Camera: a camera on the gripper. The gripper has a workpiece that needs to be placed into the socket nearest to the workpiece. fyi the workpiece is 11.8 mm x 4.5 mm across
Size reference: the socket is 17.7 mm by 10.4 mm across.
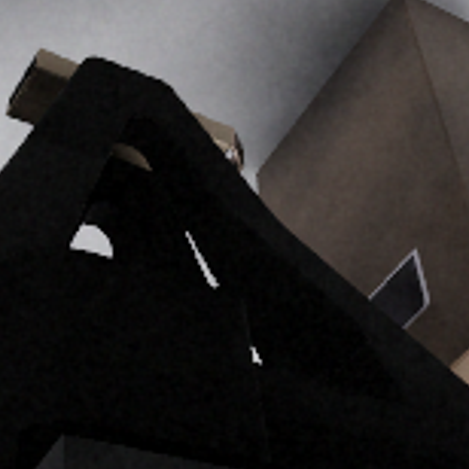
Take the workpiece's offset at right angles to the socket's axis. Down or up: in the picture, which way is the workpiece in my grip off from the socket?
up
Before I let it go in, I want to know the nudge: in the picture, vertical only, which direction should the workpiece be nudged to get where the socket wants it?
Down
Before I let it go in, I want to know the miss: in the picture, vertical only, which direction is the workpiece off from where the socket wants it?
Up
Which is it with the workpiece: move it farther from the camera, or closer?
Move it closer to the camera, 15 mm.
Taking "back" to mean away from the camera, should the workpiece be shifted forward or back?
forward
